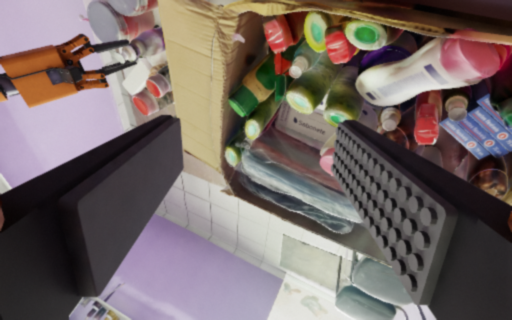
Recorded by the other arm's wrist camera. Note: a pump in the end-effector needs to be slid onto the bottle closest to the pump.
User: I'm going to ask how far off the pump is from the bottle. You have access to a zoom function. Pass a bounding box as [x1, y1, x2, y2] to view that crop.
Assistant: [80, 0, 180, 100]
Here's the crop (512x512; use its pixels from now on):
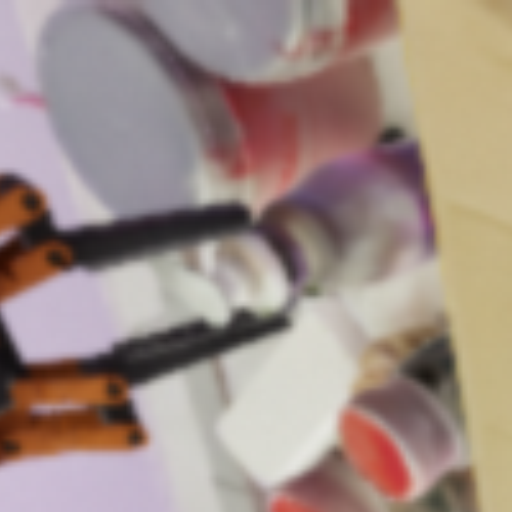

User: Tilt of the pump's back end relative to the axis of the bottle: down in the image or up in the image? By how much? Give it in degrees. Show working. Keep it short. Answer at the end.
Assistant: Leading end at (258, 268)
20 mm back along its center line: (219, 287)
If it were straight, that would be at (219, 284)
The difference has a component of 3.2 px down in the image
At about 2.97 px/mm, that's 3.2 / 2.97 = 1.1 mm
Its back end leans asin(1.1 / 20) = 3° that way, so its leading end points up in the image
So: Down, 3°

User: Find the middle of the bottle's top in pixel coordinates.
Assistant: (273, 260)

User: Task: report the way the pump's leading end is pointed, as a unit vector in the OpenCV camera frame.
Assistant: [0.48, -0.62, 0.63]

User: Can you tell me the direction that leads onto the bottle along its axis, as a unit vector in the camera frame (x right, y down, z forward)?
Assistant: [0.44, -0.57, 0.69]

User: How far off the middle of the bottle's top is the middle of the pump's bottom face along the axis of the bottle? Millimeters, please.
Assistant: Unclear from this far: about 0 to 57 mm. A closer look would help.

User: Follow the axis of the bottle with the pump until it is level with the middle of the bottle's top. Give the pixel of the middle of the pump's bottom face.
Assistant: (273, 262)

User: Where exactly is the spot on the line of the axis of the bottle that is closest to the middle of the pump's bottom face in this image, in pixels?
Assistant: (258, 266)
